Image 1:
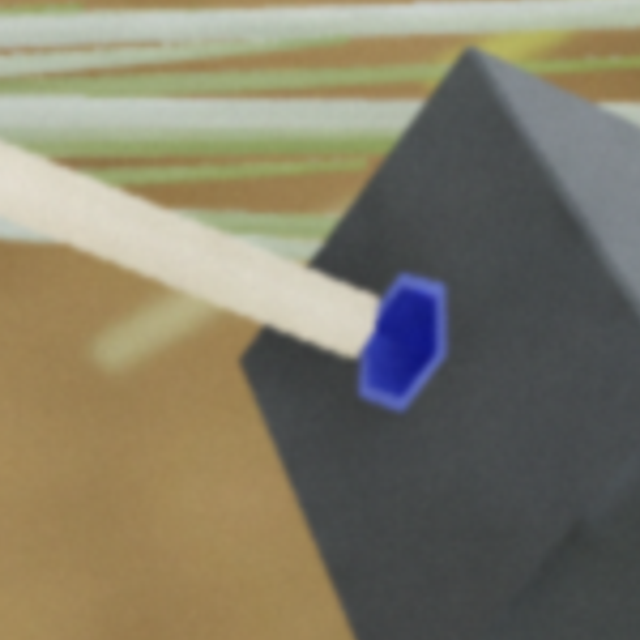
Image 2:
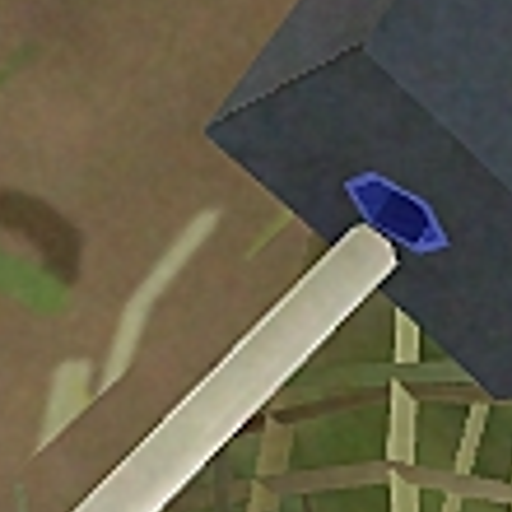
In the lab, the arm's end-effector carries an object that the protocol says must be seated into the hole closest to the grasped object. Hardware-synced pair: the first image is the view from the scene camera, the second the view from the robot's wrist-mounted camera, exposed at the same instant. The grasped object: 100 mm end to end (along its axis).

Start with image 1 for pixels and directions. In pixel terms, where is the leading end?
(359, 326)

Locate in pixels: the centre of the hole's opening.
(402, 341)

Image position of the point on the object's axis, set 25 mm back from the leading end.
(14, 184)

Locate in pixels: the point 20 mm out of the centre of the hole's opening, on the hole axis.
(151, 240)

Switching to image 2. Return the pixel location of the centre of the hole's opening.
(396, 213)

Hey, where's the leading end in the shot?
(375, 244)

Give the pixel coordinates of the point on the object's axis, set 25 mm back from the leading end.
(172, 453)

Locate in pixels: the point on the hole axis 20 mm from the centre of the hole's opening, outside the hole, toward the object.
(271, 400)

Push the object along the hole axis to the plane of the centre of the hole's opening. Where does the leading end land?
(396, 214)

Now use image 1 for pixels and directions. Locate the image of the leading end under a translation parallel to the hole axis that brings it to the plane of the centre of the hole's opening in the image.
(401, 342)

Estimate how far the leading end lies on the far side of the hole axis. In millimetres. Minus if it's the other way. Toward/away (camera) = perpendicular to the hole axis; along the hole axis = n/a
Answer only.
0.0

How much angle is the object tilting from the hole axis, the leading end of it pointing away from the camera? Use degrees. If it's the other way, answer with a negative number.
-9
